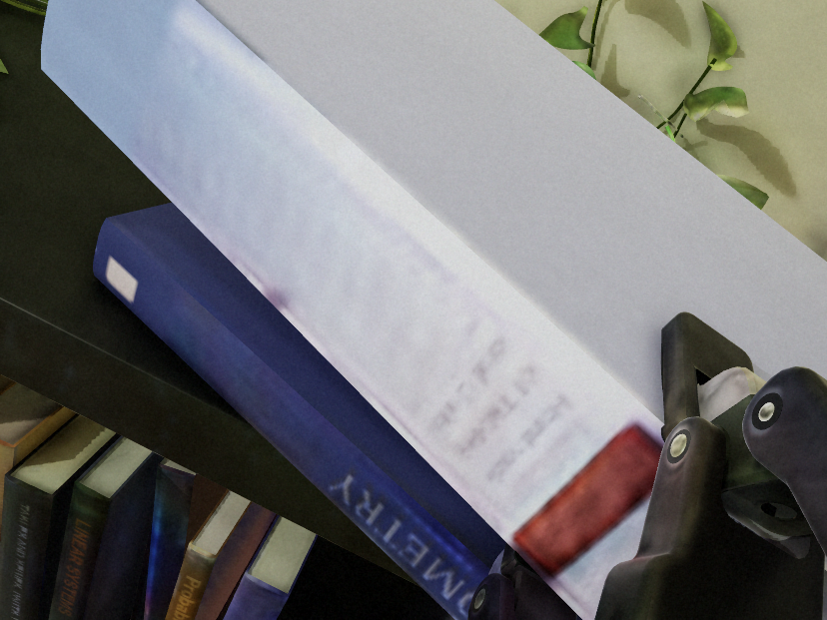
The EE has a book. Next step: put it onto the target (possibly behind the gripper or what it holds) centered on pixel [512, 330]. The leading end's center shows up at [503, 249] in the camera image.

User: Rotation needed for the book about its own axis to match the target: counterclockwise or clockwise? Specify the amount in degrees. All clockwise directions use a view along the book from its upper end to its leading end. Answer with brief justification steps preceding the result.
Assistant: Across its leading end, its midline runs from [298, 66] to [753, 472]
Matched to the target, that would run from [295, 66] to [753, 469]
So it's rolled about 1° clockwise
Answer: counterclockwise, 1°
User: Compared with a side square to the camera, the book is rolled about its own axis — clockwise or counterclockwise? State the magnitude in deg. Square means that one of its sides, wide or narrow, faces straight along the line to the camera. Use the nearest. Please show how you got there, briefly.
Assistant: Across its leading end, its midline runs from [298, 66] to [753, 472]
Square to the camera, that would run from [253, 71] to [754, 428]
So it's rolled about 13° clockwise
Answer: clockwise, 13°
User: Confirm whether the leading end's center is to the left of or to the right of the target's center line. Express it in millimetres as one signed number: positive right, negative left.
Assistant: -20.5
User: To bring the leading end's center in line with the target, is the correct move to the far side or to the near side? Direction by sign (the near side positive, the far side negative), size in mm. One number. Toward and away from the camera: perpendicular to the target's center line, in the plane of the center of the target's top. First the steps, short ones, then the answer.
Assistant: Leading end at [503, 249], target at [512, 330]
Gap along the axis ≈ 46.8 mm
Pushed straight on, it lands at [454, 334]
Its miss has a component of 34.3 px to the near side
Scale that way ≈ 1.39 px/mm
Offset = 34.3 / 1.39 = 24.7 mm
Answer: -24.7
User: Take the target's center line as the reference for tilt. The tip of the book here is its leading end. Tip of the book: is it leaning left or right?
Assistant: Left.
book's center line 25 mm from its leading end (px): [538, 200]
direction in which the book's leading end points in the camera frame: [-0.52, 0.72, 0.46]
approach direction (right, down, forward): [-0.44, 0.77, 0.46]
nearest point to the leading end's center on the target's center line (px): [562, 251]
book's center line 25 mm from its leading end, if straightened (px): [533, 197]
